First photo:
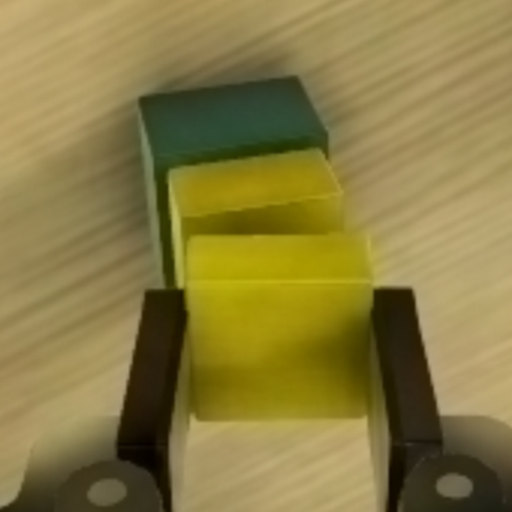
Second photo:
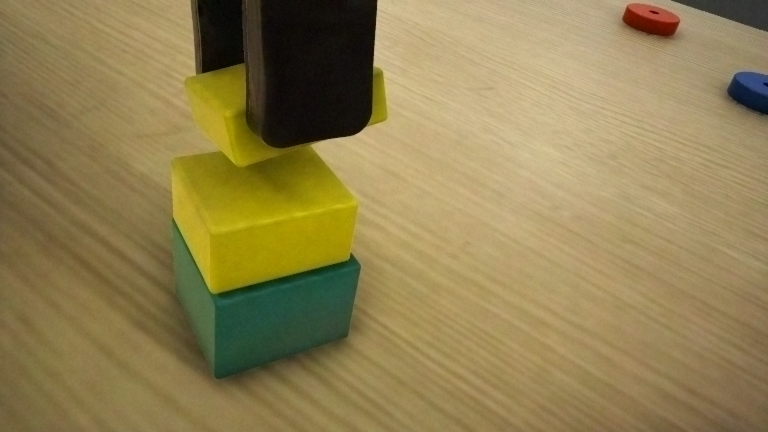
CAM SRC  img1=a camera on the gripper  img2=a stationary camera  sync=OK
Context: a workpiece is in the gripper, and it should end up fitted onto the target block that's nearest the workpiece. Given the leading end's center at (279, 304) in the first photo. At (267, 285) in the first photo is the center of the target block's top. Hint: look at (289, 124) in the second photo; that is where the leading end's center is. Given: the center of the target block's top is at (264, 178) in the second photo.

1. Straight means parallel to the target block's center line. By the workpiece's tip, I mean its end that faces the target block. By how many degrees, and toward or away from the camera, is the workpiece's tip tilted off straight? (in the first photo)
7 degrees, toward the camera.
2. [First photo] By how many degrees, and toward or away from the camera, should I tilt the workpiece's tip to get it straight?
7 degrees, away from the camera.
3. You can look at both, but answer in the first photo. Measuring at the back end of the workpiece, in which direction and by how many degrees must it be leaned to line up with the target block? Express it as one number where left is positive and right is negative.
-15°
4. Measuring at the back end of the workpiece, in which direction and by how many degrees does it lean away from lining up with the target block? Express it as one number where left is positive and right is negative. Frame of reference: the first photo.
+15°
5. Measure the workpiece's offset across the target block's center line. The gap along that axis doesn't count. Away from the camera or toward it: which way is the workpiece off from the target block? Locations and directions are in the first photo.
toward
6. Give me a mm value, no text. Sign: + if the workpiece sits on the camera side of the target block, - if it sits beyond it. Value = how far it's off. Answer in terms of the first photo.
4.9
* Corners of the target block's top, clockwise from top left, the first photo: (179, 217), (346, 193), (347, 346), (191, 374)
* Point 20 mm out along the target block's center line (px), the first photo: (293, 358)
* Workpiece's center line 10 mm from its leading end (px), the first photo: (279, 352)
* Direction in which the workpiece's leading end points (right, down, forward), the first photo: [-0.04, -0.60, 0.80]
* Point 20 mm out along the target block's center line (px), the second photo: (269, 93)
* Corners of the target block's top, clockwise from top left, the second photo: (168, 155), (306, 136), (362, 201), (211, 232)
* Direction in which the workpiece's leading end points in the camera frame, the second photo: [0.11, 0.86, 0.50]
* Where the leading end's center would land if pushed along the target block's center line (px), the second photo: (285, 173)
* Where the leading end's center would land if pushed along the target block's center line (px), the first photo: (264, 261)
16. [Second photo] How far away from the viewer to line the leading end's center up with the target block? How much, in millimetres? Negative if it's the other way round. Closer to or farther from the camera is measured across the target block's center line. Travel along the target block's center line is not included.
-2.4
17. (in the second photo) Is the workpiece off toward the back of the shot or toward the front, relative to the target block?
Toward the back
